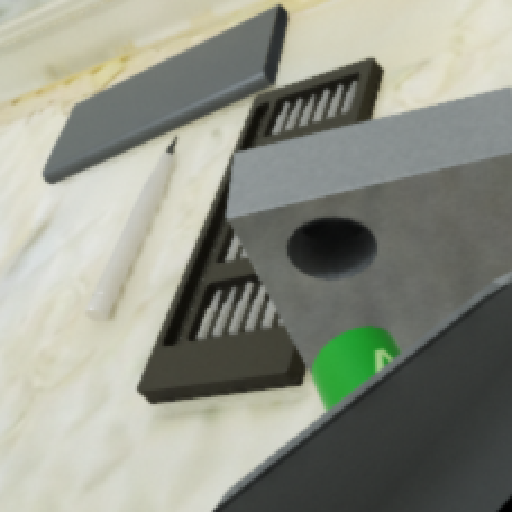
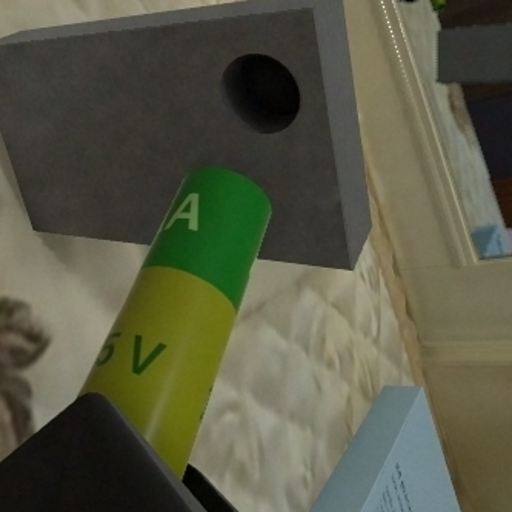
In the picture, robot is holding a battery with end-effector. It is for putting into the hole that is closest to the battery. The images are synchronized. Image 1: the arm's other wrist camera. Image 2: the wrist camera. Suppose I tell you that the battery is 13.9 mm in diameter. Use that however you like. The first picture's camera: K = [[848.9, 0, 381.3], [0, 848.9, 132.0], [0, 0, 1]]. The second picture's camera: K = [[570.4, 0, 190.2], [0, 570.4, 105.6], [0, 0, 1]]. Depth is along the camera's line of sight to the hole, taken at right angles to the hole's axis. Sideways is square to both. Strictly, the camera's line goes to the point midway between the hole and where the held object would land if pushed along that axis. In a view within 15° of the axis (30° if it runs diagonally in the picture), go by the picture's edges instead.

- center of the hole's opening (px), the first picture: [332, 249]
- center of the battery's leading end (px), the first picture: [351, 355]
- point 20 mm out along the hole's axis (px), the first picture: [332, 336]
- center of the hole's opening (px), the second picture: [258, 94]
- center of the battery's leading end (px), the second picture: [228, 192]
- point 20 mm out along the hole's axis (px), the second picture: [213, 135]
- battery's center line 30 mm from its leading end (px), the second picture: [148, 387]
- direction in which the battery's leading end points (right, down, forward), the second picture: [0.36, -0.66, 0.67]
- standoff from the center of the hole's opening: 29.8 mm
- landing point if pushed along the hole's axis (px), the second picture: [294, 118]
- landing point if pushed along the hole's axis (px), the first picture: [348, 219]

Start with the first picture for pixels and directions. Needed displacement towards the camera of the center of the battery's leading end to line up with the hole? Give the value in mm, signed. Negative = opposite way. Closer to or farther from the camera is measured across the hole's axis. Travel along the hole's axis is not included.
-7.7

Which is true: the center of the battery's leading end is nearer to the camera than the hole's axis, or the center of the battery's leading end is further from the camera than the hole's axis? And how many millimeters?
nearer, 7.7 mm

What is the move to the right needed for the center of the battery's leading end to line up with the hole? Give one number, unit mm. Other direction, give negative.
-3.0

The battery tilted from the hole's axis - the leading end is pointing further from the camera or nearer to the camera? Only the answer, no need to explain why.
further

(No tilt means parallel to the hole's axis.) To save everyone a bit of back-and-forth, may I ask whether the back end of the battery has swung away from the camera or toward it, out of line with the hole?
Toward

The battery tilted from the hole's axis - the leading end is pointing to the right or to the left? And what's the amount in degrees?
left, 18.8°

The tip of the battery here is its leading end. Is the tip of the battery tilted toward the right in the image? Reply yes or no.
no
